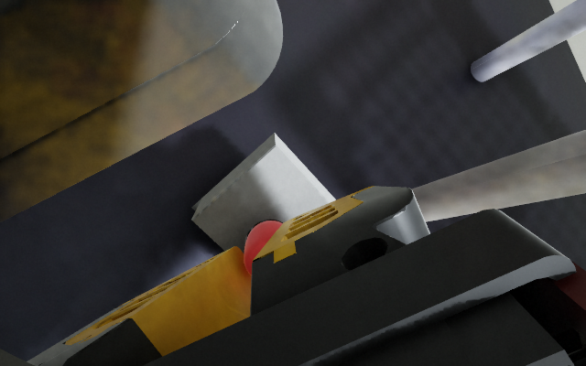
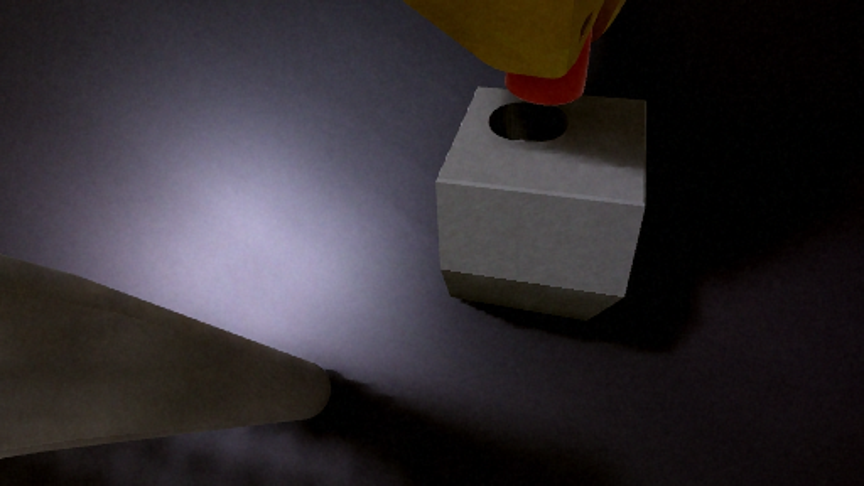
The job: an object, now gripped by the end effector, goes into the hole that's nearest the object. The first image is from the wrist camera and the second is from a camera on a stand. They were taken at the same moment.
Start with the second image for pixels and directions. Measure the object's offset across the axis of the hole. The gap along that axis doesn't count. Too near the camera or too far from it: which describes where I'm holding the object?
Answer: Too near the camera.
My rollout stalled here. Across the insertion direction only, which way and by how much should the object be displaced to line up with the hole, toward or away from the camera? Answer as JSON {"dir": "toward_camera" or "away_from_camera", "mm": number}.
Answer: {"dir": "away_from_camera", "mm": 3.6}
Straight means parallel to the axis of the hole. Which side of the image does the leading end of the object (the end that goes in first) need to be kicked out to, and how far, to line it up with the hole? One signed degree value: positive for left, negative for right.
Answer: -4.4°
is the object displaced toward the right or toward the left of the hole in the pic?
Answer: toward the right
